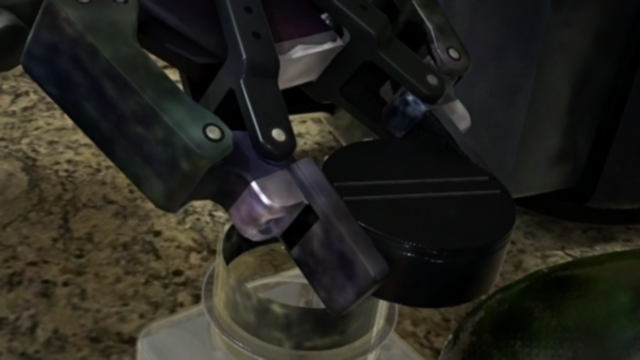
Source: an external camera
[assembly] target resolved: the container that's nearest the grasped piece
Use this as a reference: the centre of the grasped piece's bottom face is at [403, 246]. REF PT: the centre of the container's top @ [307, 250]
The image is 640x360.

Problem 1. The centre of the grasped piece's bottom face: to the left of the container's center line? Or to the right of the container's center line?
right
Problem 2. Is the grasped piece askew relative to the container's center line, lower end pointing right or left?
left
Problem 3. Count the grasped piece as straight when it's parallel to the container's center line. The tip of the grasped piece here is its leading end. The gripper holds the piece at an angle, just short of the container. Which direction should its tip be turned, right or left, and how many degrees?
Right, 2.4 degrees
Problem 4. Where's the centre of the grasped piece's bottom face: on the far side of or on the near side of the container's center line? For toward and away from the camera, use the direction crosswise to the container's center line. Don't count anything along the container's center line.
far side
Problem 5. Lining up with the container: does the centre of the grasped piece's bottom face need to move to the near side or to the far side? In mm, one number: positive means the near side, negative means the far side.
6.9
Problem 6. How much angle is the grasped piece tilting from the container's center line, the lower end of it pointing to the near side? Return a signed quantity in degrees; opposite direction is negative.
2.3
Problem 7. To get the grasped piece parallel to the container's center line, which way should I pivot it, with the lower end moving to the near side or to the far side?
far side
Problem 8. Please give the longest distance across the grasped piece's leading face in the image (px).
196 px
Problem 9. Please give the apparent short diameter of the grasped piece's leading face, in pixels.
108 px
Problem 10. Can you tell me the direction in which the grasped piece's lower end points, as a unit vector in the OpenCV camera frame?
[-0.17, 0.84, 0.51]
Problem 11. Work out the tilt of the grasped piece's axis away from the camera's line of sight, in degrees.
56.4 deg
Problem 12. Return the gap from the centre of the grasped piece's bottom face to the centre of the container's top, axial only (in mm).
2.8 mm
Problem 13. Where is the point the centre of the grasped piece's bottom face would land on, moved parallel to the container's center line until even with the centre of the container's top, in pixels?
[401, 253]
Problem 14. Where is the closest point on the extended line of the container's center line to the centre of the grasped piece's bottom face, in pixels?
[308, 243]
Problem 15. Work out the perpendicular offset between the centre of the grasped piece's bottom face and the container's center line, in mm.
27.6 mm
